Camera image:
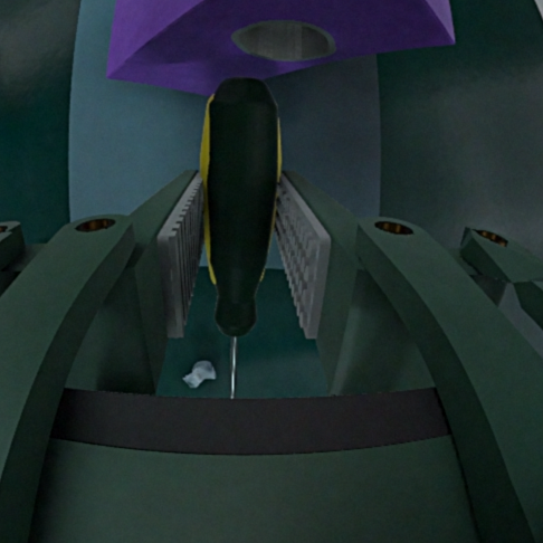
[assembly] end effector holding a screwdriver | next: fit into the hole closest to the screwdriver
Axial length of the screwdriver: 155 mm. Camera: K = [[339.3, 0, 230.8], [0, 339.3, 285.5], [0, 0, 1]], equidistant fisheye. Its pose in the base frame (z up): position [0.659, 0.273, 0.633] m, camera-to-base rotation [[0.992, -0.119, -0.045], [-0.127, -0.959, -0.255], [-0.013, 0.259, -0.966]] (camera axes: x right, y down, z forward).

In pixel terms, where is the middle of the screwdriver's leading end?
(243, 77)
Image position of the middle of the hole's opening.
(284, 42)
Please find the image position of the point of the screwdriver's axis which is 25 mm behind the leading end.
(241, 150)
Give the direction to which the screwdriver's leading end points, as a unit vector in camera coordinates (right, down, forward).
[0.03, -0.91, -0.41]
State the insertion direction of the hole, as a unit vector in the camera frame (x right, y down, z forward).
[0.04, -0.97, -0.26]
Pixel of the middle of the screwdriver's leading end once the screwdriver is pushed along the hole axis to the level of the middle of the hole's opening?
(244, 49)
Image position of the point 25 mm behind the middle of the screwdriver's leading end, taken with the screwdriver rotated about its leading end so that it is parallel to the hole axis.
(240, 150)
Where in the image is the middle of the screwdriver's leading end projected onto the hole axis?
(284, 72)
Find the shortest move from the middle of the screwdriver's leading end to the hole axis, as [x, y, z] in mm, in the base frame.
[12.1, -2.0, 7.0]
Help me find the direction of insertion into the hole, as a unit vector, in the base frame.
[0.17, 0.99, 0.00]
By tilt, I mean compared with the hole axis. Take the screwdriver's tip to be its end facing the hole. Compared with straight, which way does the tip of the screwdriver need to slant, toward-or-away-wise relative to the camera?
Away from the camera
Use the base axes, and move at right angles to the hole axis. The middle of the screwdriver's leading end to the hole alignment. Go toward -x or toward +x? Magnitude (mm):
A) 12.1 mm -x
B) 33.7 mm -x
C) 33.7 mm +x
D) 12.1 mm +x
D
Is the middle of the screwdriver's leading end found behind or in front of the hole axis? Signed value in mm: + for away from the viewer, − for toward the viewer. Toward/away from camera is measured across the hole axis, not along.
6.2
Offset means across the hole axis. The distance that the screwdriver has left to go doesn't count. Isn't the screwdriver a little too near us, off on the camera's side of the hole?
No
